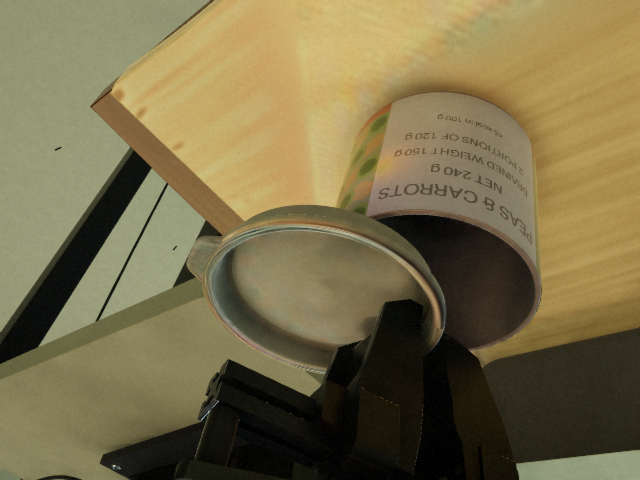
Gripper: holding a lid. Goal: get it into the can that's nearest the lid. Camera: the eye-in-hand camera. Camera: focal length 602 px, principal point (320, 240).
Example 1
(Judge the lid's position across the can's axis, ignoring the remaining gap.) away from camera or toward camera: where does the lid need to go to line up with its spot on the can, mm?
away from camera, 7 mm
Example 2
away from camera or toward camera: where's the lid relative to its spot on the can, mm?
toward camera, 7 mm
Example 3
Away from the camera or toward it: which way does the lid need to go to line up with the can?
away
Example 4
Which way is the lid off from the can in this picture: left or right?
left
